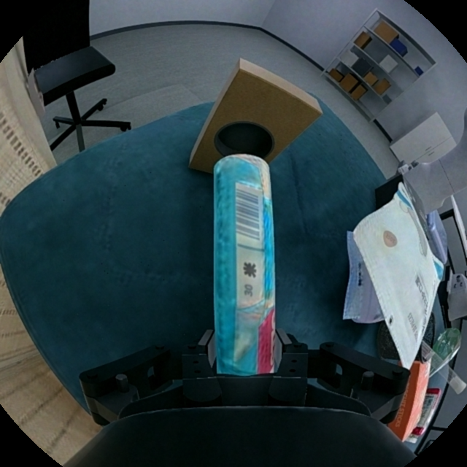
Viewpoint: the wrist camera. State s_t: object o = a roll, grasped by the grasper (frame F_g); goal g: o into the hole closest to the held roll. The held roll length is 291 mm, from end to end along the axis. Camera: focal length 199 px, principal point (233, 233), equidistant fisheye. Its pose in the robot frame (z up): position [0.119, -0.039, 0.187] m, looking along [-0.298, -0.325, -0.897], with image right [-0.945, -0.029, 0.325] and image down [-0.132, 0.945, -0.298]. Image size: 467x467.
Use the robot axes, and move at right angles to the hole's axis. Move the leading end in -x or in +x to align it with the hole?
-x
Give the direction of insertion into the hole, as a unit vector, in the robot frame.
[0.00, -1.00, 0.00]
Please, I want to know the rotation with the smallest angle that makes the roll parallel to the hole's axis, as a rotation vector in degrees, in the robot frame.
[7, 0, -5]
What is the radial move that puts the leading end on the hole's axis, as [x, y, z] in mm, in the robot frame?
[-2.3, 0.0, 0.5]
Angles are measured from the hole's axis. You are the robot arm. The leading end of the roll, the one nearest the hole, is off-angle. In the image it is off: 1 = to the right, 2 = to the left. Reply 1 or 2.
2
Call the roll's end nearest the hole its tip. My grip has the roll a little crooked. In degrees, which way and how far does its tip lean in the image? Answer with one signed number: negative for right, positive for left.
2°
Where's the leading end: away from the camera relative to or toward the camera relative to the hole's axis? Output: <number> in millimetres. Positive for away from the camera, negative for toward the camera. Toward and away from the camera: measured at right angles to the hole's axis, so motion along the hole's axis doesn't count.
-0.3
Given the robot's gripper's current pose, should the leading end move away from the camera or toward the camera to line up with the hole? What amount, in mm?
0.3 mm away
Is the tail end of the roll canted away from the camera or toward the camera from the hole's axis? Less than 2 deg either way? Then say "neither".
Away
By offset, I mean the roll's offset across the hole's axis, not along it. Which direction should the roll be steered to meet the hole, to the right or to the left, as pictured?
It should be steered to the right.
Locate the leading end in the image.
(241, 167)
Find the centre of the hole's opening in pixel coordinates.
(244, 143)
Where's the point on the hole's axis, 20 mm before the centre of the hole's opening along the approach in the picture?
(244, 160)
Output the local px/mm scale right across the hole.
1.1
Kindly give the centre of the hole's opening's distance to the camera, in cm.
18.9 cm
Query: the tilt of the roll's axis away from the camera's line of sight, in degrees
60
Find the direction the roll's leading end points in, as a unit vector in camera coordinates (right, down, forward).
[-0.01, -0.98, 0.19]
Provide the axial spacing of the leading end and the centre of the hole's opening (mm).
28.7
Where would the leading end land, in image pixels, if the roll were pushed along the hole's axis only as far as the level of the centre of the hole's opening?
(241, 143)
